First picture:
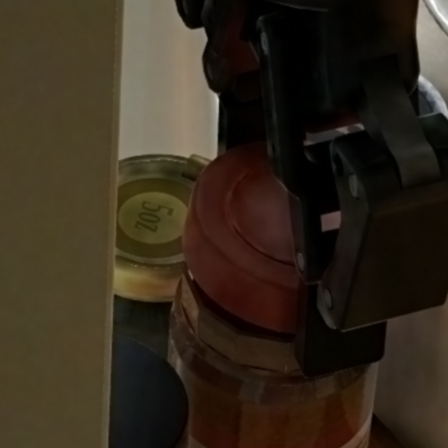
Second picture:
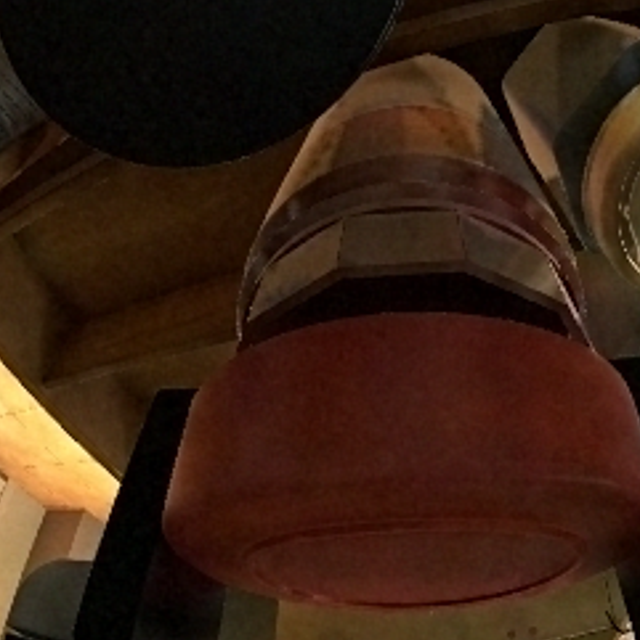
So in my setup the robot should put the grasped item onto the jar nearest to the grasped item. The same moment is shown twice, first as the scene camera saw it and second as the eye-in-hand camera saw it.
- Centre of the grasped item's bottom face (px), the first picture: x=290, y=255
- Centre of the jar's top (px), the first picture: x=280, y=268
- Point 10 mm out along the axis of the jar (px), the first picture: x=282, y=241
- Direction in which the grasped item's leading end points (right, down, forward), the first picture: [-0.18, 0.69, 0.70]
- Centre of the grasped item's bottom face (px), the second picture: x=413, y=461
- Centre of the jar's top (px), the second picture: x=414, y=420
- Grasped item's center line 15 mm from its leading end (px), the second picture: x=417, y=577
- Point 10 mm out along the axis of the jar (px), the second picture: x=417, y=486
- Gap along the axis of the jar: 5.0 mm
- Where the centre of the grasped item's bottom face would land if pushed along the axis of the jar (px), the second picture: x=412, y=430
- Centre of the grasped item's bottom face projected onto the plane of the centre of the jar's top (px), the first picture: x=289, y=268
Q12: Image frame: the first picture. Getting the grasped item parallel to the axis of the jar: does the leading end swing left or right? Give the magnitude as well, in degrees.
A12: Right, 7.5°
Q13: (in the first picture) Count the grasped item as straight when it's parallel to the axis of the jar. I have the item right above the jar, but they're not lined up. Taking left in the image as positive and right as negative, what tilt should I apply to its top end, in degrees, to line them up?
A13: 7.5°
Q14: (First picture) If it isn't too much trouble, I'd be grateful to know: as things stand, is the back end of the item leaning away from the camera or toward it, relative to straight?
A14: Away
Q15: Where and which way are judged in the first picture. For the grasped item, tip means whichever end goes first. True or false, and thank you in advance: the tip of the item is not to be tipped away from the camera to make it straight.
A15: False
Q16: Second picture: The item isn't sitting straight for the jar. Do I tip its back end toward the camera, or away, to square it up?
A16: Toward
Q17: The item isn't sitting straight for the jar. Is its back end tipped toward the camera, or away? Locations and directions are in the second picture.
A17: Away
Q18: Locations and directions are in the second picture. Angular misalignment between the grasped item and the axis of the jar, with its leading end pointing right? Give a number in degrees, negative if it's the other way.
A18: -0.3
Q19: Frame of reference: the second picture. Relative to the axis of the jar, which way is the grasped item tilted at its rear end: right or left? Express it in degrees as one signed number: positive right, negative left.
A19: 0.3
